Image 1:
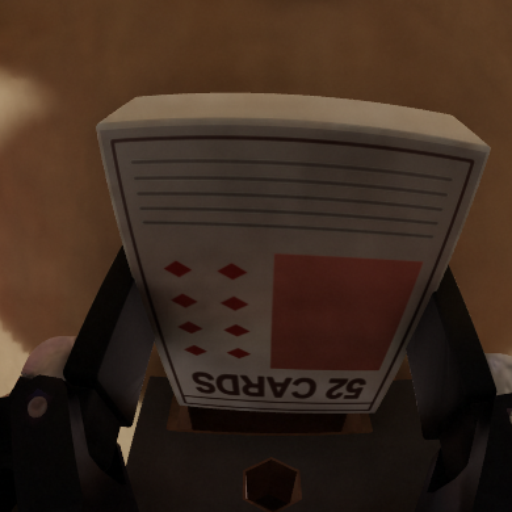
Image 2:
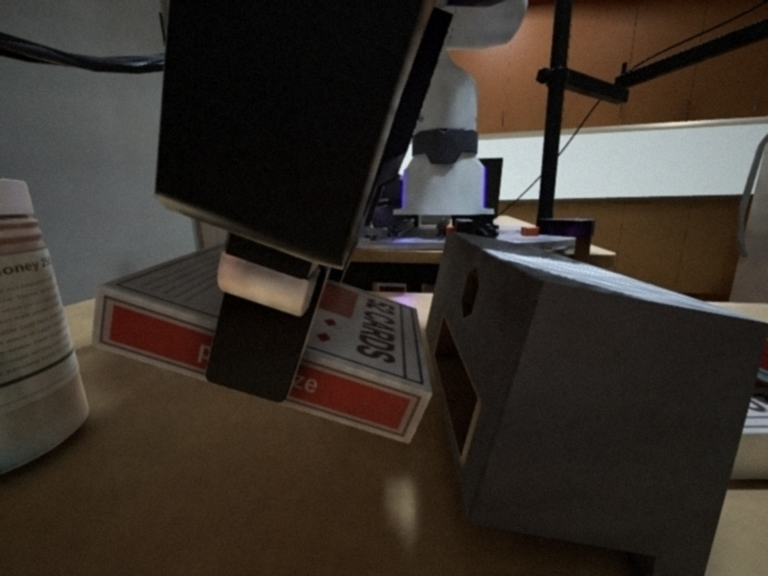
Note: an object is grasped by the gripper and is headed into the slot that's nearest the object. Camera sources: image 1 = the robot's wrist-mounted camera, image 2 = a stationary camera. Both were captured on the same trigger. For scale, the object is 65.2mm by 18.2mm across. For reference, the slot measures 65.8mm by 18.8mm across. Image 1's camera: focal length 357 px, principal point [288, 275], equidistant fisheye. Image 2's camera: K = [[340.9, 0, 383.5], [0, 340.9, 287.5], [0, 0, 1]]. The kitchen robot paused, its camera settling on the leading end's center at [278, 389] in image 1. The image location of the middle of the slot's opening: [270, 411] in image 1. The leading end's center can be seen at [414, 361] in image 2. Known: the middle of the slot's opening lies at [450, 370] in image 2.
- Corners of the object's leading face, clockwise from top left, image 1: [187, 361], [369, 368], [376, 413], [178, 406]
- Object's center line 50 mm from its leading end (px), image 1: [285, 280]
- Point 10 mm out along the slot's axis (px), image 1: [271, 394]
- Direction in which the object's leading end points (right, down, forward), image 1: [-0.05, 0.74, 0.67]
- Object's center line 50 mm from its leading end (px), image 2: [282, 317]
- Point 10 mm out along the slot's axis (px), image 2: [422, 365]
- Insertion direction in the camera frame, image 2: [0.98, 0.18, 0.01]
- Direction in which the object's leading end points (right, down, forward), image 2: [0.94, 0.32, 0.07]
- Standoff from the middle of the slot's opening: 13.1 mm
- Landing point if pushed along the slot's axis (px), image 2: [449, 367]
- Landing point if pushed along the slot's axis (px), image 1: [276, 411]
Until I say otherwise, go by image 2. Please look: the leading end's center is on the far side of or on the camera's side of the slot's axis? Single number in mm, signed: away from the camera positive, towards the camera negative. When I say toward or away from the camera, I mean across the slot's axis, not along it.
+2.0
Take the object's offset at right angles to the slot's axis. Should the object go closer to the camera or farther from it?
Closer
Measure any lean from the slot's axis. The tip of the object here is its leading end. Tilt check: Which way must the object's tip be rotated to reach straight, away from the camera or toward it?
The tip must be rotated 5° toward the camera.
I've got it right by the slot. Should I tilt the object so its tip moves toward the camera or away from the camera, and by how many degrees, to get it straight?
Tip toward the camera, 5°
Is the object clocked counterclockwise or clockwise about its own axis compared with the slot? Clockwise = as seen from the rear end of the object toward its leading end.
Clockwise
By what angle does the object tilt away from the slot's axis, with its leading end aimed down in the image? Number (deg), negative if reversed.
+8
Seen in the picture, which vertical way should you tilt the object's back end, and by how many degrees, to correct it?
Down, 8°
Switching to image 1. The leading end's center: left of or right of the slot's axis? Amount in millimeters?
Right, 2.2 mm
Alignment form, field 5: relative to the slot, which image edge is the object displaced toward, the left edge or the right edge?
Right edge
